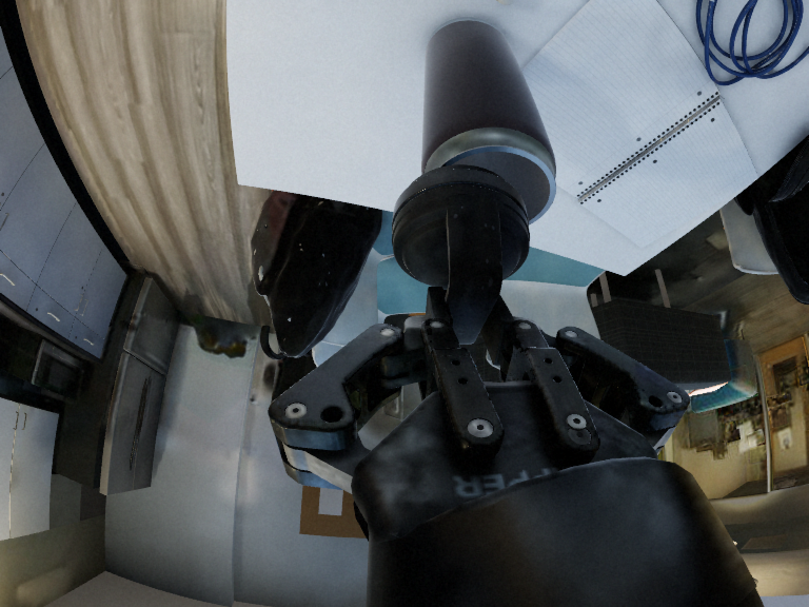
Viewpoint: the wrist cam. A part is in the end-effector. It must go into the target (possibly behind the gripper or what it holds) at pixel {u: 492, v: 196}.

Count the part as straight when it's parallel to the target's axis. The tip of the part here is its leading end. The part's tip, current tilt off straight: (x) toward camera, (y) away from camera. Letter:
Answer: y
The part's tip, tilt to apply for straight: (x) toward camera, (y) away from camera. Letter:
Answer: x
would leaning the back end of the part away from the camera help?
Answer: yes
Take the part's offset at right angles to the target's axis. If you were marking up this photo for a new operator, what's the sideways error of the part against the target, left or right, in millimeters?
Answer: Left, 20.5 mm
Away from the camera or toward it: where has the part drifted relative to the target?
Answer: Away from it
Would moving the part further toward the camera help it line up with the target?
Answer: Yes
